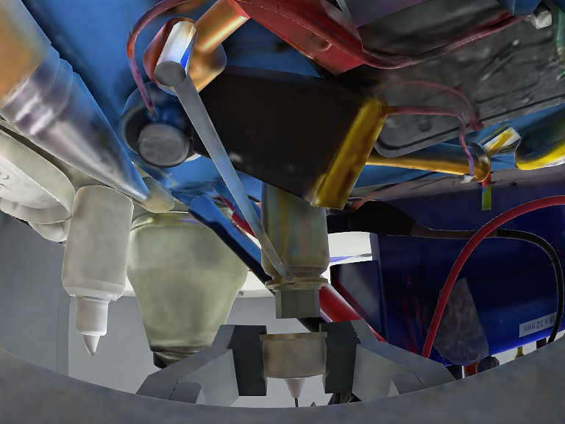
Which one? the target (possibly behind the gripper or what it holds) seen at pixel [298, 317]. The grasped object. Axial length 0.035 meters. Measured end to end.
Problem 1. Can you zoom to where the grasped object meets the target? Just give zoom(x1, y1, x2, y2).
zoom(230, 284, 370, 424)
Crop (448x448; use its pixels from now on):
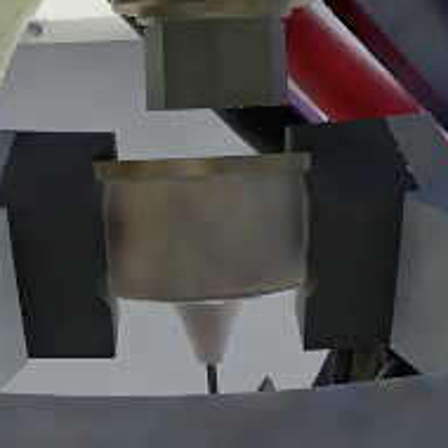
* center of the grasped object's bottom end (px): [201, 159]
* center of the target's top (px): [217, 108]
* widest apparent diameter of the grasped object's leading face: 215 px
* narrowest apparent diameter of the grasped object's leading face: 6 px
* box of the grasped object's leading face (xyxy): [94, 152, 308, 163]
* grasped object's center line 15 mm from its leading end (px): [208, 318]
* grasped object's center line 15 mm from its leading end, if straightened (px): [207, 315]
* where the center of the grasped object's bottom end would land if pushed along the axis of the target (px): [199, 109]

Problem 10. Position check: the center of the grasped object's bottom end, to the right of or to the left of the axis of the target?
left

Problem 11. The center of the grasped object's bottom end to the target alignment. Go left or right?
right

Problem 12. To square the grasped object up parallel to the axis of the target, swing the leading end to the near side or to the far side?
near side

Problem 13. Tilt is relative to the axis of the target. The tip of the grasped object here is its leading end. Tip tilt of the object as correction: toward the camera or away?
As correction, the tip should be tilted 4° toward the camera.

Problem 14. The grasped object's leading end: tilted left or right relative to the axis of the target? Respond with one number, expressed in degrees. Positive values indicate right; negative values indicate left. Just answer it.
0
